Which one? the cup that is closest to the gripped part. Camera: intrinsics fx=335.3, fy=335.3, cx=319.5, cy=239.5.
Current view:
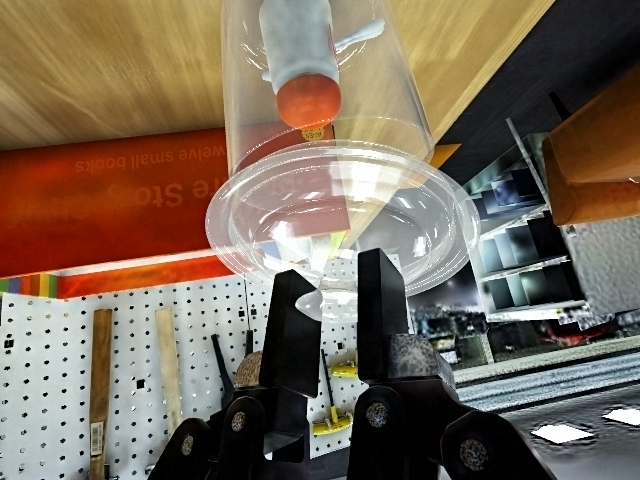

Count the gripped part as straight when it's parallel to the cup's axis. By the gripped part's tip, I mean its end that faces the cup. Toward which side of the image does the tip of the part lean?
Right
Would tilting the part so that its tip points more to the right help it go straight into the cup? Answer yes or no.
no
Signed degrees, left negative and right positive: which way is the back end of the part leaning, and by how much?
-9°
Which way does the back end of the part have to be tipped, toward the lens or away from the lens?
Away from the lens
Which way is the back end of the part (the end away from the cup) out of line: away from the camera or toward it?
Toward it
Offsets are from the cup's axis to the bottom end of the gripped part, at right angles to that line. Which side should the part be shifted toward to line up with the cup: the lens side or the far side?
the far side
